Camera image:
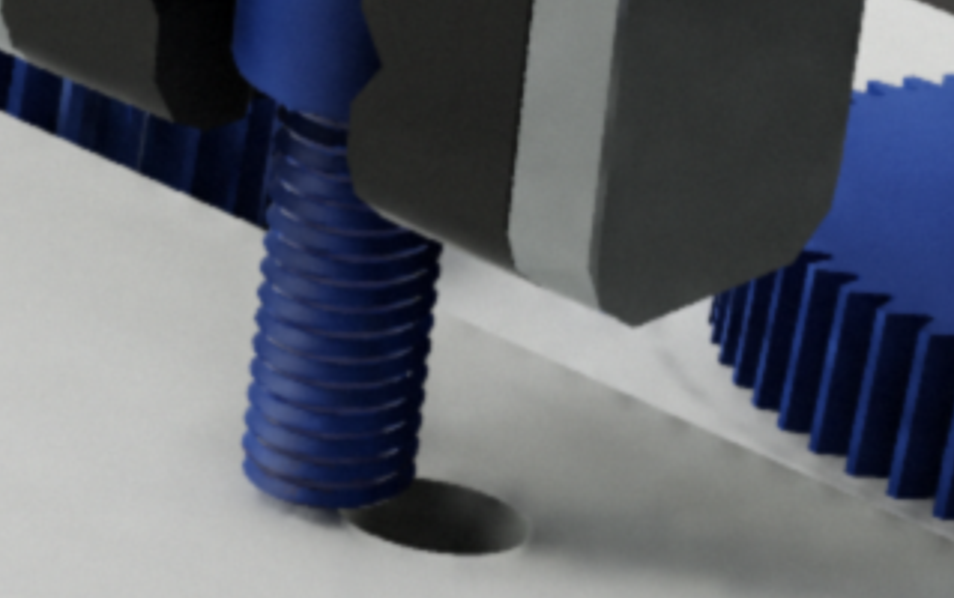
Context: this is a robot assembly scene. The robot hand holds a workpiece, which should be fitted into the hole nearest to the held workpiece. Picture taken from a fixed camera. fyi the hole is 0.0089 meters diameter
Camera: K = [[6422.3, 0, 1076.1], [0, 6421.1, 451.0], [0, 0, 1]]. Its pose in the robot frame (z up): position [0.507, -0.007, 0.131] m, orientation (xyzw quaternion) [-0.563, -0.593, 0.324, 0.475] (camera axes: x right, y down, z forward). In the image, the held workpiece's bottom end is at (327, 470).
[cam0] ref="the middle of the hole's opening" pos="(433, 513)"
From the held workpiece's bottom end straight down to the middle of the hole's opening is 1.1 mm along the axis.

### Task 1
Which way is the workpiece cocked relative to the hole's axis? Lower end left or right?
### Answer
right
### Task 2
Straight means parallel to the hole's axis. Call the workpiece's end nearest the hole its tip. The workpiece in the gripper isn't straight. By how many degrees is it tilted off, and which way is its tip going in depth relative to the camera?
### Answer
5°, tip away from the camera
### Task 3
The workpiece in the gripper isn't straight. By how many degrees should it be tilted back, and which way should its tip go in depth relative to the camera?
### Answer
5°, tip toward the camera
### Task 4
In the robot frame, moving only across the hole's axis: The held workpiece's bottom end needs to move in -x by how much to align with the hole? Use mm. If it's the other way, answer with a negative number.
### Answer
-1
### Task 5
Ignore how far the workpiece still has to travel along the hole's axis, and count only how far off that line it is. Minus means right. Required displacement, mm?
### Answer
-5 mm
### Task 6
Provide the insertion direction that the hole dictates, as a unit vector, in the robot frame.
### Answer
[0.00, 0.00, -1.00]
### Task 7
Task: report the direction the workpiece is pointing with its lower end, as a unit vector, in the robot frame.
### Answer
[-0.09, 0.05, -0.99]
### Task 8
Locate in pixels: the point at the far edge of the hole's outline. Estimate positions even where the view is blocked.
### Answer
(438, 479)
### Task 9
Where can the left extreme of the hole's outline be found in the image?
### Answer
(337, 497)
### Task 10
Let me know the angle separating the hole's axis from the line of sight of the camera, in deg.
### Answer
69
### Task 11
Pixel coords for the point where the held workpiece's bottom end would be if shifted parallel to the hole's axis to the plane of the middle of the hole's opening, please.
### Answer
(323, 491)
